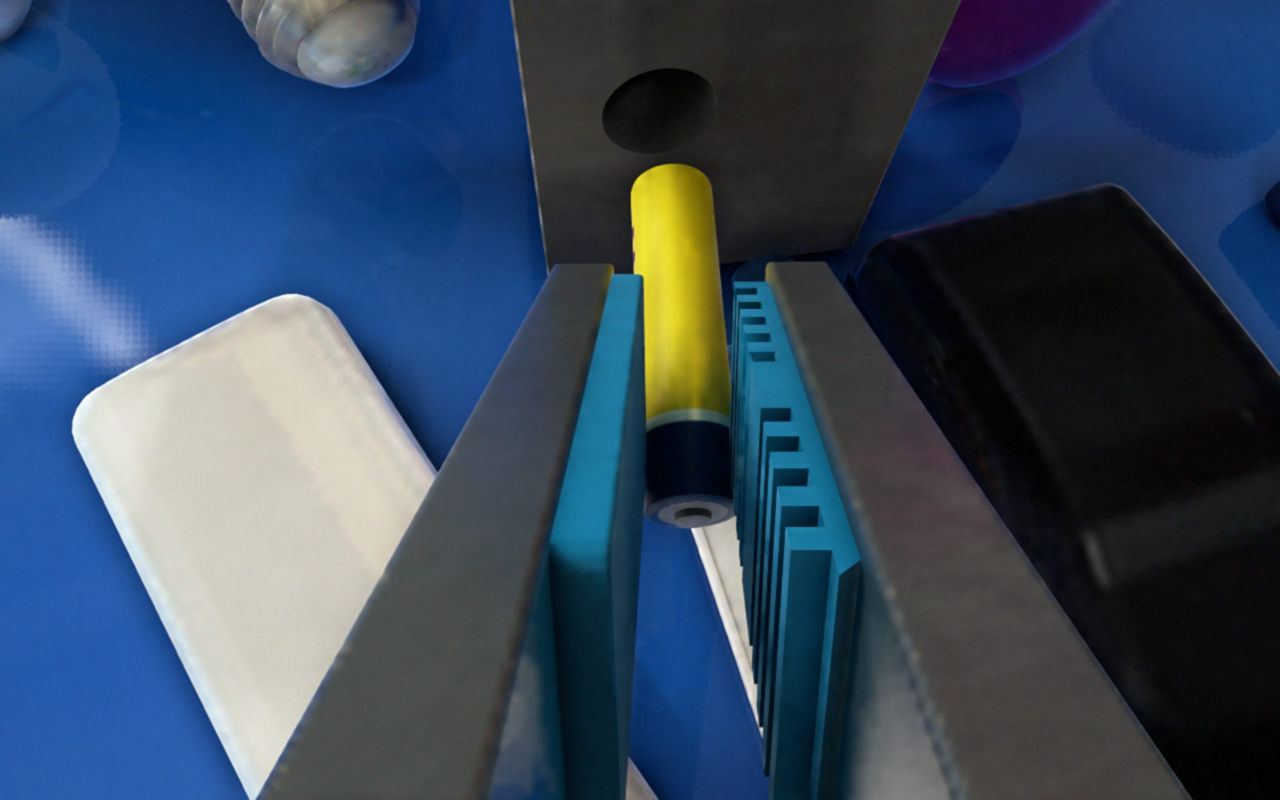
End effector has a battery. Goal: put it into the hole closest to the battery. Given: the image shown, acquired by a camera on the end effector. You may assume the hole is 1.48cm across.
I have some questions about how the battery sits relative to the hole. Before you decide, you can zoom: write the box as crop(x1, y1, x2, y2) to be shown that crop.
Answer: crop(480, 20, 940, 480)
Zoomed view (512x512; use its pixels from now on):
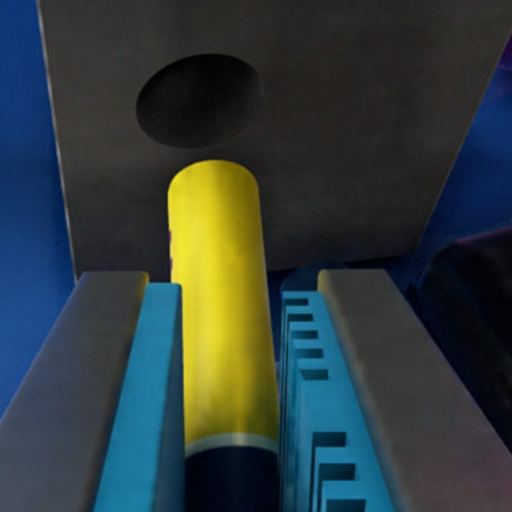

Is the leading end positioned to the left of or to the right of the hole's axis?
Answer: Left

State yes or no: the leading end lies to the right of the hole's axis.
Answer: No

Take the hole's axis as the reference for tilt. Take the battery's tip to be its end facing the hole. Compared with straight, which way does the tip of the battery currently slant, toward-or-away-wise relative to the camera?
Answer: Away from the camera

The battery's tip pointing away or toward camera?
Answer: away

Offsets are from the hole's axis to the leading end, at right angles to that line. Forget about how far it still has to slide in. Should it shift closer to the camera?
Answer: Yes

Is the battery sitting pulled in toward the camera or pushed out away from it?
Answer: Pushed out away from the camera, 4.0 mm.

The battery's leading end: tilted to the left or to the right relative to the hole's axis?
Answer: Right

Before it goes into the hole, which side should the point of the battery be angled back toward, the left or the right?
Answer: It should be angled back toward the left.
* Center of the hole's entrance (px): (199, 104)
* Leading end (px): (212, 189)
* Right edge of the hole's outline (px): (263, 88)
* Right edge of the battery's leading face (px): (257, 182)
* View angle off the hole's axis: 48.0 deg

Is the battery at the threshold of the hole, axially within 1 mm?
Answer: No
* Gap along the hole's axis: 8.9 mm
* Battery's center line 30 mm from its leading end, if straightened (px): (263, 426)
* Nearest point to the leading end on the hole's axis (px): (213, 165)
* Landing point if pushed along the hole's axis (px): (199, 128)
